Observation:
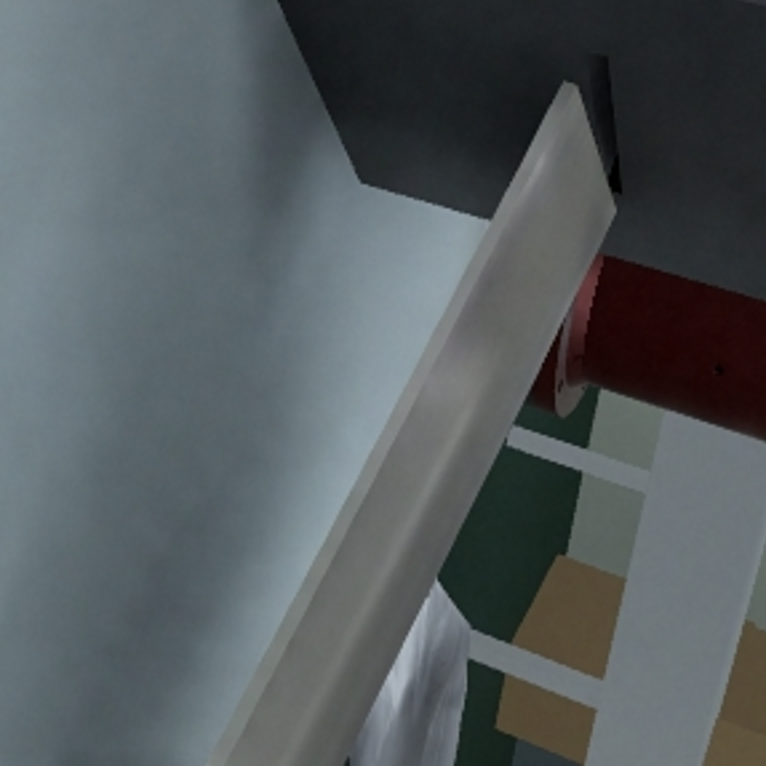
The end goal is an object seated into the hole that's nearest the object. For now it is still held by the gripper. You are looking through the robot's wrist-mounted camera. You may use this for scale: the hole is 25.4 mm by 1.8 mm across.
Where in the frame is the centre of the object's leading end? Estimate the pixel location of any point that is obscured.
(595, 146)
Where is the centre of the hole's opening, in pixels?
(605, 128)
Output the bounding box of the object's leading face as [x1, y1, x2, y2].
[569, 69, 616, 211]
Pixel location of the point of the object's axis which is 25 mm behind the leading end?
(471, 392)
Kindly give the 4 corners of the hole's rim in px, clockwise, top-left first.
(586, 51), (608, 56), (622, 194), (603, 189)
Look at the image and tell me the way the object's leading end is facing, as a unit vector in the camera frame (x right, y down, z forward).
[0.46, -0.81, 0.37]
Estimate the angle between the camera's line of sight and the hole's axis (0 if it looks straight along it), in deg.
64
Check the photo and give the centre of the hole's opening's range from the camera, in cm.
12.8 cm
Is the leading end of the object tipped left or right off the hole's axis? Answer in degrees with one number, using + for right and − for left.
+6
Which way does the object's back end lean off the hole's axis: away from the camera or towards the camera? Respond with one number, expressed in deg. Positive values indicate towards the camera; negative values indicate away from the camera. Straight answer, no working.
-1
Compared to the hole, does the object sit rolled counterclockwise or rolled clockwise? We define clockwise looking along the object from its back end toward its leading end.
Counterclockwise
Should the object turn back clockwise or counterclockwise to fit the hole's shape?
clockwise
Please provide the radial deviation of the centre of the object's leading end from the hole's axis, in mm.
1.8
